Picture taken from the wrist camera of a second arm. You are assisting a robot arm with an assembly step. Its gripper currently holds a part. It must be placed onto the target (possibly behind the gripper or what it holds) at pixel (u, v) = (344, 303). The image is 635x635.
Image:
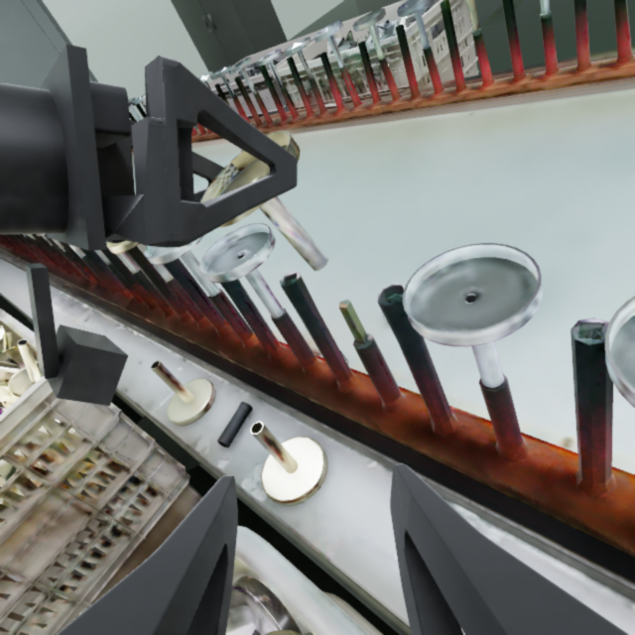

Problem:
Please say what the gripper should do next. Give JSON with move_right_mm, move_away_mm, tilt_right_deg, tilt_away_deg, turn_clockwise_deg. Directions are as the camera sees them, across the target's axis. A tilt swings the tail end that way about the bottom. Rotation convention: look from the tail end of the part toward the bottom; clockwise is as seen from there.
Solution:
{"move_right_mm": 1.7, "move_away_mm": -3.1, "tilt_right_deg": 11, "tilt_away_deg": 1, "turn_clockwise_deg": 0}
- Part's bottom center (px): [320, 263]
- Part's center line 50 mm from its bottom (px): [272, 207]
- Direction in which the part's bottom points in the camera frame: [0.56, 0.58, 0.59]
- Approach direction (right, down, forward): [0.40, 0.69, 0.60]
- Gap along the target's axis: 35.0 mm
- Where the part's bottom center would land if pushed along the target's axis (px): [340, 302]
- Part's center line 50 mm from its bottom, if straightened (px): [286, 197]
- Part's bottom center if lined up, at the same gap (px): [324, 264]
